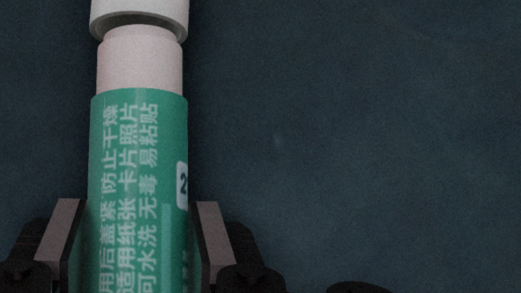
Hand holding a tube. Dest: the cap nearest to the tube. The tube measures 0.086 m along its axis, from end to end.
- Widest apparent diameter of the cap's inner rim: 85 px
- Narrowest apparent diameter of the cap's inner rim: 35 px
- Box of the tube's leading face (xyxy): [103, 23, 176, 53]
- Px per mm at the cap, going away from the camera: 1.6
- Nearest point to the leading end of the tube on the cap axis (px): [137, 39]
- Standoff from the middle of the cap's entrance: 1.6 mm
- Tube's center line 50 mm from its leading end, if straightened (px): [125, 236]
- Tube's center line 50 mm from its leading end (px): [137, 236]
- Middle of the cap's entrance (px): [138, 33]
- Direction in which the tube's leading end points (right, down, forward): [0.01, -0.97, 0.22]
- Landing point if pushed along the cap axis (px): [140, 33]
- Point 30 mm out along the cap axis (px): [129, 147]
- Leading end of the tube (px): [140, 39]
